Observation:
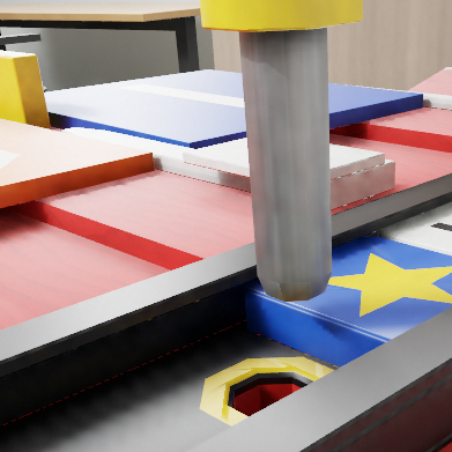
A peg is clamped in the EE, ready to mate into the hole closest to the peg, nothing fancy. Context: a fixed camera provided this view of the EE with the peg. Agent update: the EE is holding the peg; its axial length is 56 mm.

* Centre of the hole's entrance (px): (274, 391)
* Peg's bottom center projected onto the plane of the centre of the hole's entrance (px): (298, 368)
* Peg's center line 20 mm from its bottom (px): (287, 123)
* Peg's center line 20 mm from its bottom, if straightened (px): (290, 122)
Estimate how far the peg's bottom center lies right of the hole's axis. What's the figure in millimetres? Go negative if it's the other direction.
3
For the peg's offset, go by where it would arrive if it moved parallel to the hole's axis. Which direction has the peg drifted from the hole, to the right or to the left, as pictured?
It has drifted to the right.
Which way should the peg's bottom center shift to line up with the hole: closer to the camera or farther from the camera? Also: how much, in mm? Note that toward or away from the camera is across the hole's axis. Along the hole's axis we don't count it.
6 mm closer
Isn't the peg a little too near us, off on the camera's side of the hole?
No
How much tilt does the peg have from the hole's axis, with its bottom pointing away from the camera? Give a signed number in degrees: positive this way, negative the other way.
1
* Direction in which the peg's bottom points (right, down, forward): [0.04, 0.85, 0.52]
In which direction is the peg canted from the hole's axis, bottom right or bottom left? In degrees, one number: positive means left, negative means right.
-1
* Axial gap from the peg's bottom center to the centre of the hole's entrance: 11 mm
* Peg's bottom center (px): (295, 290)
